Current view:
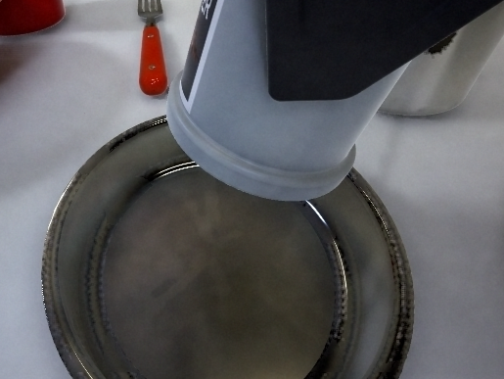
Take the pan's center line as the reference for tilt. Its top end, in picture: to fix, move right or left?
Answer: left
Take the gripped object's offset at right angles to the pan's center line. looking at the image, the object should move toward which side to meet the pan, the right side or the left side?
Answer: the left side
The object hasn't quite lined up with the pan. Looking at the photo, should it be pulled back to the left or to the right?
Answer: It should be pulled back to the left.
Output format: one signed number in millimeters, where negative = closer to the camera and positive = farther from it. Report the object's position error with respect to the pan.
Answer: 7
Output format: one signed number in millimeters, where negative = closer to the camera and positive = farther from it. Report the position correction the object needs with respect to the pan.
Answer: -7
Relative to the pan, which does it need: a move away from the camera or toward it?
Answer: toward
